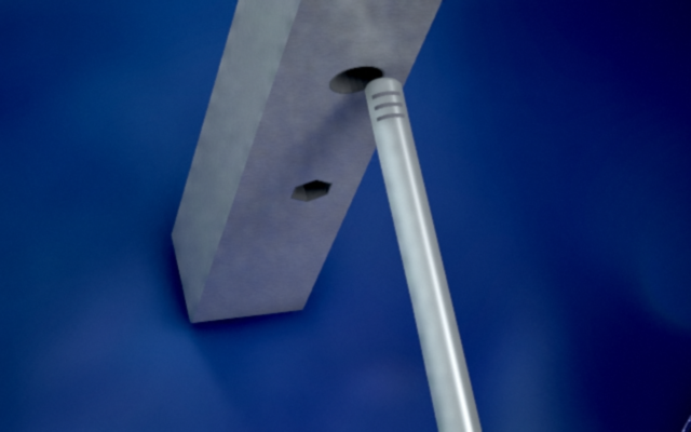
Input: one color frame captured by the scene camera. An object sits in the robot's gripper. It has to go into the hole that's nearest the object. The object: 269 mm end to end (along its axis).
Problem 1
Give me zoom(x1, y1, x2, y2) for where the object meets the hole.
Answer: zoom(300, 0, 520, 220)
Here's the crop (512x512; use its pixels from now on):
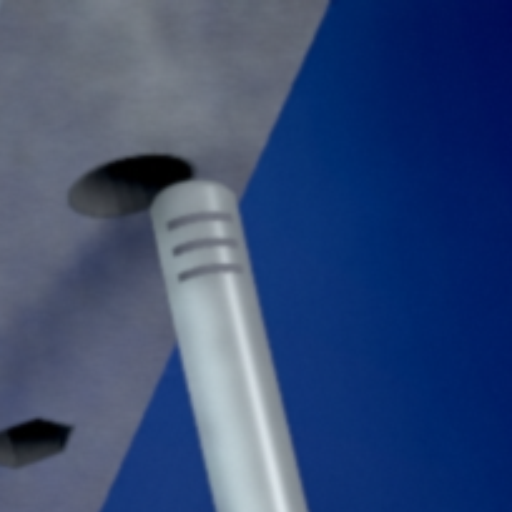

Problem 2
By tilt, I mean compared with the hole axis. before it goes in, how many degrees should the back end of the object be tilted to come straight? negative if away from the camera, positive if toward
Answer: +5.0°

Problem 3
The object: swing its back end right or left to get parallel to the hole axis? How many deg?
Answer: Right, 1.4°

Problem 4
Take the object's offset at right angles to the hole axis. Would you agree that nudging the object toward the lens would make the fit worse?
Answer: Yes

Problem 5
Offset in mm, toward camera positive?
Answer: 0.8 mm

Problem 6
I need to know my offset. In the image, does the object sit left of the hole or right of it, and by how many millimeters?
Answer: Right of it, 4.9 mm

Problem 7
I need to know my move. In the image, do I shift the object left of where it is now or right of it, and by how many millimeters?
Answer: Left of it, 4.9 mm
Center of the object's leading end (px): (190, 192)
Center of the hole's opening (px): (132, 184)
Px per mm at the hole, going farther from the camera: 5.5
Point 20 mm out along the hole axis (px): (184, 369)
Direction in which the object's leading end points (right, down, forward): [-0.22, -0.91, 0.36]
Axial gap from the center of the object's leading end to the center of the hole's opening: 3.0 mm
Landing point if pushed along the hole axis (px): (182, 166)
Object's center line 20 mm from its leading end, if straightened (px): (243, 379)
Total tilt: 5.2°
